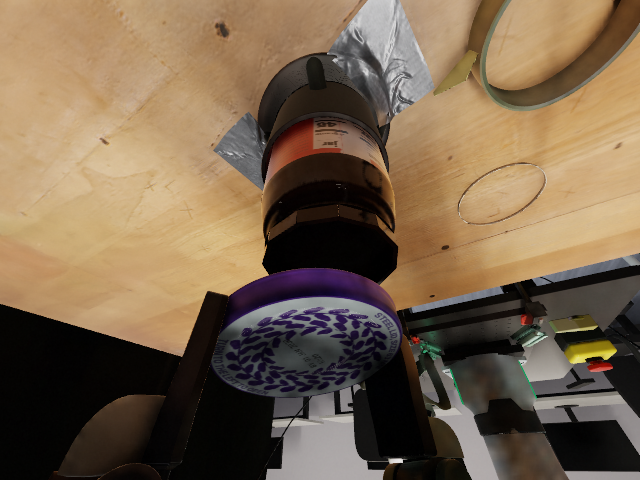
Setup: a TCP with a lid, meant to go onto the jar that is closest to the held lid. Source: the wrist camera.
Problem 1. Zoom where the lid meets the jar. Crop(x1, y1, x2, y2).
crop(230, 90, 580, 440)
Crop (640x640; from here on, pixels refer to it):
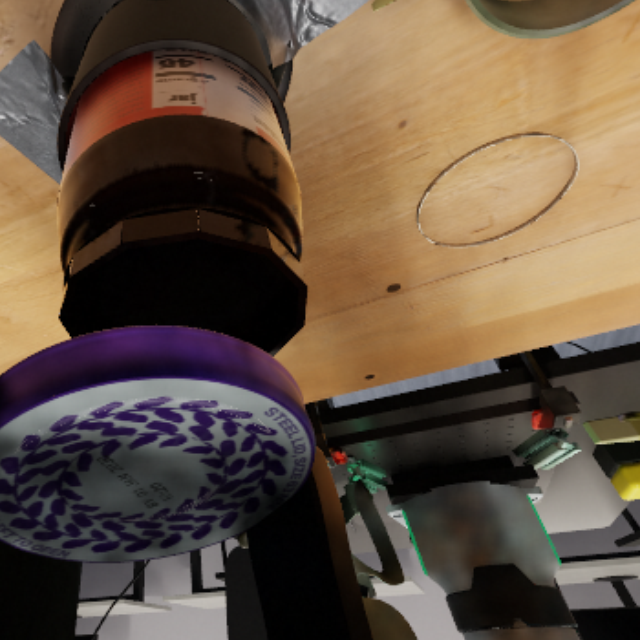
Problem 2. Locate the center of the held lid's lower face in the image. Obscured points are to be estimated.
(141, 444)
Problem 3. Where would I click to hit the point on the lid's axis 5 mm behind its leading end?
(142, 468)
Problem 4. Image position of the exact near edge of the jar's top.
(187, 231)
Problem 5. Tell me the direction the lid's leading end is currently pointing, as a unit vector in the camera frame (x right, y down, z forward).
[-0.12, -0.60, 0.79]
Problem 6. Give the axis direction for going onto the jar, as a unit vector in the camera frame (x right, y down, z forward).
[-0.01, -0.74, 0.67]
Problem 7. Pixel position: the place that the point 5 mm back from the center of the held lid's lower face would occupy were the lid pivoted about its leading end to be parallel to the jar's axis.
(140, 470)
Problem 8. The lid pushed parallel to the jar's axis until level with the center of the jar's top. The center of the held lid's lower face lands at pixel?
(143, 326)
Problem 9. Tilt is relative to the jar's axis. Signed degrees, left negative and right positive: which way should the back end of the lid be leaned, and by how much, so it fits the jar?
-6°
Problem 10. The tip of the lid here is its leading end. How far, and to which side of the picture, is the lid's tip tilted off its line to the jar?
6° to the left
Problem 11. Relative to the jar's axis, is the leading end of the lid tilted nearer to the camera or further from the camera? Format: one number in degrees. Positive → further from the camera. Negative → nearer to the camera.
11
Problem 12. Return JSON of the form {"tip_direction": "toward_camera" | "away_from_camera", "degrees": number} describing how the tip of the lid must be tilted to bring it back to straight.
{"tip_direction": "toward_camera", "degrees": 11}
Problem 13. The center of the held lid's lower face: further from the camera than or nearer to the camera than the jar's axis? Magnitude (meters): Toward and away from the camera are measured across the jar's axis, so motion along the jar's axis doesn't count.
further, 0.0013 m
